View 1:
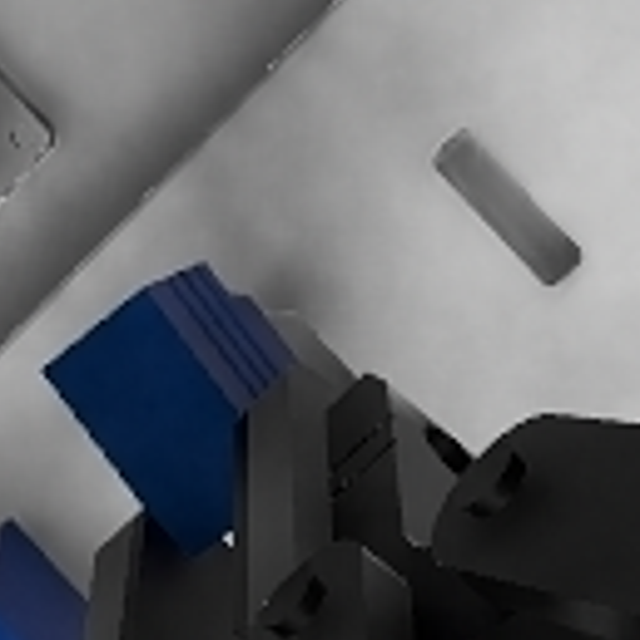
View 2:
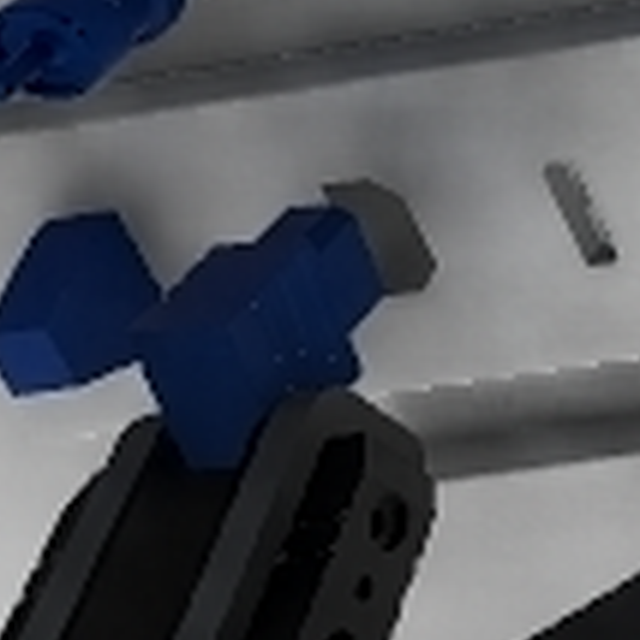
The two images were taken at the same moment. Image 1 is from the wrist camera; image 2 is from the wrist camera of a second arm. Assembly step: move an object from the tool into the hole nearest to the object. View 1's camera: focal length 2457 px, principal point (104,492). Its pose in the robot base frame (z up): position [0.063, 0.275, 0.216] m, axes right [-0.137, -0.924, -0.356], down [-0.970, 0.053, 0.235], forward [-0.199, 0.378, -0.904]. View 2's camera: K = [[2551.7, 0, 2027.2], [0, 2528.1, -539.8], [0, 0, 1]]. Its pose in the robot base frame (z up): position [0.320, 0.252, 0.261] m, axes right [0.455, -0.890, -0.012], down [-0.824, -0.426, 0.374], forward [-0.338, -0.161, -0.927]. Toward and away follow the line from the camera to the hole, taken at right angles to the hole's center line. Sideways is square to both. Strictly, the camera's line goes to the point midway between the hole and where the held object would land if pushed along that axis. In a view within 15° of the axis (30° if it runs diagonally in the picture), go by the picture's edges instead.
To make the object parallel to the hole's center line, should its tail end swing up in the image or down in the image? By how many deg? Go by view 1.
1° down
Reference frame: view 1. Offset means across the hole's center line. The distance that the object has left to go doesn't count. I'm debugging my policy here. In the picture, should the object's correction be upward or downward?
Downward
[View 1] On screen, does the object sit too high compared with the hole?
Yes
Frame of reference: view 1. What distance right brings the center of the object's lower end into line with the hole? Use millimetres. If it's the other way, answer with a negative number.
1.8
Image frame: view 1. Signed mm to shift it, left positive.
-1.8 mm
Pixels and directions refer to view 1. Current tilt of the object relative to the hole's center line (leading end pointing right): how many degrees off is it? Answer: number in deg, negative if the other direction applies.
0
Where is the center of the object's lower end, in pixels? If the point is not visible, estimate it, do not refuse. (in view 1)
(256,372)
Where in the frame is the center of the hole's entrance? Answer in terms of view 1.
(299,389)
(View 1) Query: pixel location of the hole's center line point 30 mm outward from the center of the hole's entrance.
(201,458)
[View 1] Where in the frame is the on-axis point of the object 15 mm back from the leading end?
(206,402)
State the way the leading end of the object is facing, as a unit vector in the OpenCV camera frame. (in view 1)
[0.36, -0.22, 0.91]
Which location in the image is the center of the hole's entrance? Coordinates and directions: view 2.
(383,237)
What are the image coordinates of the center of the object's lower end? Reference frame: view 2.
(340,256)
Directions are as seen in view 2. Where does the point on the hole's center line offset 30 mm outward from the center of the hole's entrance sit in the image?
(232,399)
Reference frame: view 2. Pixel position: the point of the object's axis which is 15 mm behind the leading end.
(264,336)
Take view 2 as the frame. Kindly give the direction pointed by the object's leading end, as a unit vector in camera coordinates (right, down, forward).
[0.00, -0.36, 0.93]
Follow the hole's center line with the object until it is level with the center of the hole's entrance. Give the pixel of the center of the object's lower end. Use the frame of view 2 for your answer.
(380,215)
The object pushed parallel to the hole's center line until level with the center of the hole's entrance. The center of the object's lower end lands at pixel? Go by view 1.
(282,356)
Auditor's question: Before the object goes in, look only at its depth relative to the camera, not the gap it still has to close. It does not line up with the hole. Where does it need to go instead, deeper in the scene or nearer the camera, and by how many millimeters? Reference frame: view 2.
Deeper in the scene, 2.9 mm
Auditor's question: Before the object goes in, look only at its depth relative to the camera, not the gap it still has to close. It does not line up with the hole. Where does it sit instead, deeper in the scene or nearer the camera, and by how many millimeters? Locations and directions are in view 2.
Nearer the camera, 2.9 mm
